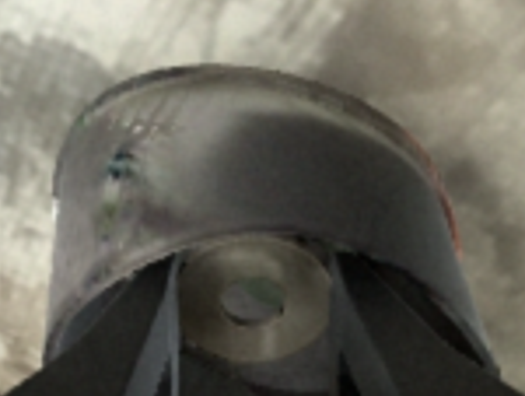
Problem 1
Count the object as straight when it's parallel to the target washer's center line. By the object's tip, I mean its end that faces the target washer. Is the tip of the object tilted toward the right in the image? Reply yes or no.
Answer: no
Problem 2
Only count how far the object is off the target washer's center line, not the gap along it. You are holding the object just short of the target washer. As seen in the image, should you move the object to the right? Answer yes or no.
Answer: Yes
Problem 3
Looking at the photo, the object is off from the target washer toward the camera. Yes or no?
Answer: Yes
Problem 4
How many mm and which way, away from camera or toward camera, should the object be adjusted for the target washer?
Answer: 12 mm away from the camera.
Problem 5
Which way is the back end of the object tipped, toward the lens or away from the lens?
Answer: Toward the lens
